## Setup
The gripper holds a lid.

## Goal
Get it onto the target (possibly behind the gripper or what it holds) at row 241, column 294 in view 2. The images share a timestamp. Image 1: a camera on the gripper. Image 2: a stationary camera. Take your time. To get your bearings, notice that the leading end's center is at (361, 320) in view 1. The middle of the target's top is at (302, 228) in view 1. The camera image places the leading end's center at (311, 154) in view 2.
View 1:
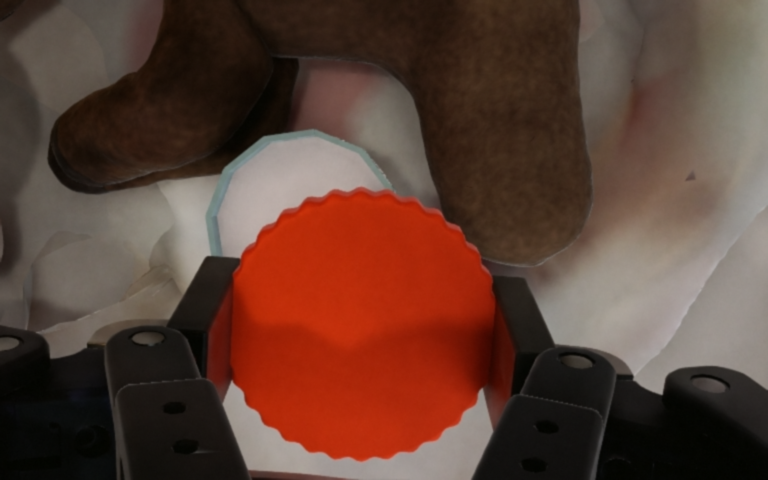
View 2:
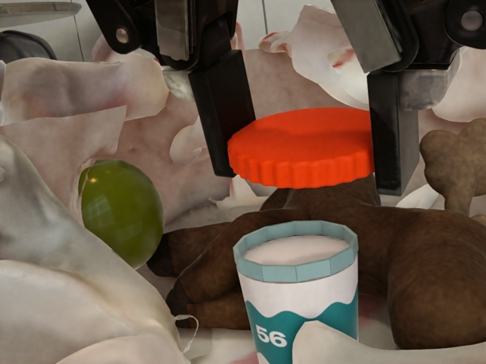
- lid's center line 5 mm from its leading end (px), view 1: (361, 327)
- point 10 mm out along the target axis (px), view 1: (295, 230)
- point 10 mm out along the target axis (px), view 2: (291, 215)
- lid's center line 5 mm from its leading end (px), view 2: (310, 139)
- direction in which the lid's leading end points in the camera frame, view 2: [0.13, 0.91, 0.40]
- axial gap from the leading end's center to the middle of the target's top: 36.6 mm
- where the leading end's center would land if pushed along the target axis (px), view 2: (323, 261)
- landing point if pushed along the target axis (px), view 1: (374, 297)
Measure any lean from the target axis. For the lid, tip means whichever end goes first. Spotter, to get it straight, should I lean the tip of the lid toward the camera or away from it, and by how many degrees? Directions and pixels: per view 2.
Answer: Toward the camera, 9°
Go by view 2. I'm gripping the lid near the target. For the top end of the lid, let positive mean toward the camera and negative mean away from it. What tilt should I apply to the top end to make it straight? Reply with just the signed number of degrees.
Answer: -9
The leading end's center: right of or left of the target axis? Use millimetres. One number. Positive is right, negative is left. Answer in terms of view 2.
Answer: 9.2
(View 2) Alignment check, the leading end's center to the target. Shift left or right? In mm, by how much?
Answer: left, 9.2 mm
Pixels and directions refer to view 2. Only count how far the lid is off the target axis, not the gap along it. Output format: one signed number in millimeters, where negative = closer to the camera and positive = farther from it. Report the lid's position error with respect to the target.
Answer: -21.3
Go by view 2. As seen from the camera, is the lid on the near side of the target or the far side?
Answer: near
